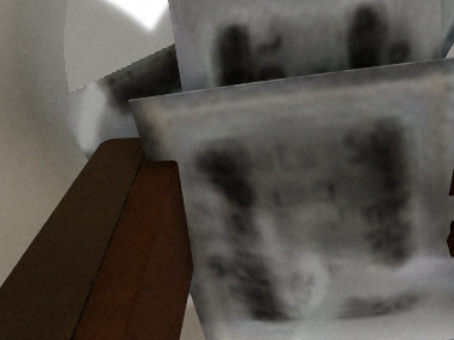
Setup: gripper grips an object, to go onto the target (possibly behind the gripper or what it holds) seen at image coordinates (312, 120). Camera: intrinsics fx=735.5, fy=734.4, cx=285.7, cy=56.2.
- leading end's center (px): (318, 215)
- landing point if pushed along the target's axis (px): (317, 180)
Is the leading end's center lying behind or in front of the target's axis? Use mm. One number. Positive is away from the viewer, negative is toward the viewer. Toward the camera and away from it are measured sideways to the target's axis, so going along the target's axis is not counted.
7
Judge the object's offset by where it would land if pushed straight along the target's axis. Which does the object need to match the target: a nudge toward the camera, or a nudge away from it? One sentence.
It needs a nudge toward the camera.
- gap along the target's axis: 7 mm
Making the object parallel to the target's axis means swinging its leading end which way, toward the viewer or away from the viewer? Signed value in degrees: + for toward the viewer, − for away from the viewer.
-8
